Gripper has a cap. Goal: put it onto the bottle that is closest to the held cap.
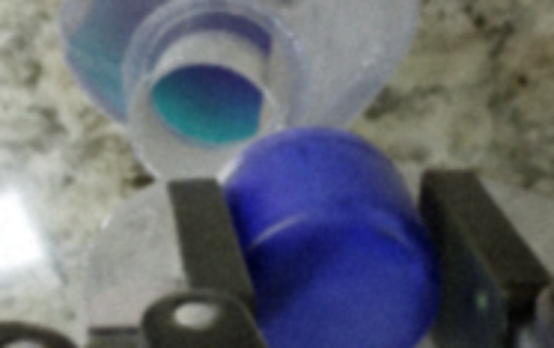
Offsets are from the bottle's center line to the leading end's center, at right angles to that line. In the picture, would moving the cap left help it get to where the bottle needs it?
Yes
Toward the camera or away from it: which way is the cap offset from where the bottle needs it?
Away
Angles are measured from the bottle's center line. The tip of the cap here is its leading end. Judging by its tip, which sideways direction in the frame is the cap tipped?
Left
